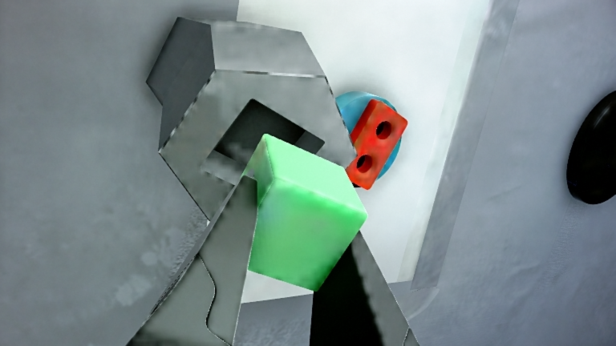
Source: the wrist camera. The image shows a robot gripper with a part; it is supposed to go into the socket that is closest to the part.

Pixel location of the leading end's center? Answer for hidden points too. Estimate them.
(284, 187)

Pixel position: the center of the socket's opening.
(263, 154)

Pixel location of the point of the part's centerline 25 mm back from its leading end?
(296, 235)

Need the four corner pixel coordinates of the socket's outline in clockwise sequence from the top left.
(251, 97), (326, 142), (273, 203), (198, 168)

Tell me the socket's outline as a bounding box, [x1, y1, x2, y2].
[198, 97, 326, 203]

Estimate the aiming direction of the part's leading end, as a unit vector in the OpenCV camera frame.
[-0.17, -0.46, 0.87]

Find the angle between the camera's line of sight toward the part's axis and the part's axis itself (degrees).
30°

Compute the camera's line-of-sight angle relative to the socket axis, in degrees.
34°

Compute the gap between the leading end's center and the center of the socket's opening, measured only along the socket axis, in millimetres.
16.6 mm

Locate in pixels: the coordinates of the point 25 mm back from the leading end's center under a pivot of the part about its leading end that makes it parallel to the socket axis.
(299, 244)

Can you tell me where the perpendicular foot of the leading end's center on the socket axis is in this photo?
(270, 185)

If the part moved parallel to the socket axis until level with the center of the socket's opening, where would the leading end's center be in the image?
(276, 157)

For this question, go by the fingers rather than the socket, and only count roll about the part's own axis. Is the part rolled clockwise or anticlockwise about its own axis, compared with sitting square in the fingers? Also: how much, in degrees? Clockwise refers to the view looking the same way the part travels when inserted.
Anticlockwise, 1°

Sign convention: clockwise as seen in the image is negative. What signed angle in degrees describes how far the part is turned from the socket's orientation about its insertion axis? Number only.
8

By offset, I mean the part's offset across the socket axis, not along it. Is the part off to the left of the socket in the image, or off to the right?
It's off to the right.

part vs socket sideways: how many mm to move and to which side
3.9 mm, left

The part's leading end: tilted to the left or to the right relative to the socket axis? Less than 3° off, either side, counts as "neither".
neither

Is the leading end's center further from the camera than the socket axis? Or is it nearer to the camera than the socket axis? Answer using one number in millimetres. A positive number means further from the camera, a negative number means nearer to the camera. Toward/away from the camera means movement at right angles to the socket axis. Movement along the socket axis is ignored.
+2.0

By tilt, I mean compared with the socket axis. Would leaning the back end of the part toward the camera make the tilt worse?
Yes

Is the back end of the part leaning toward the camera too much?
Yes
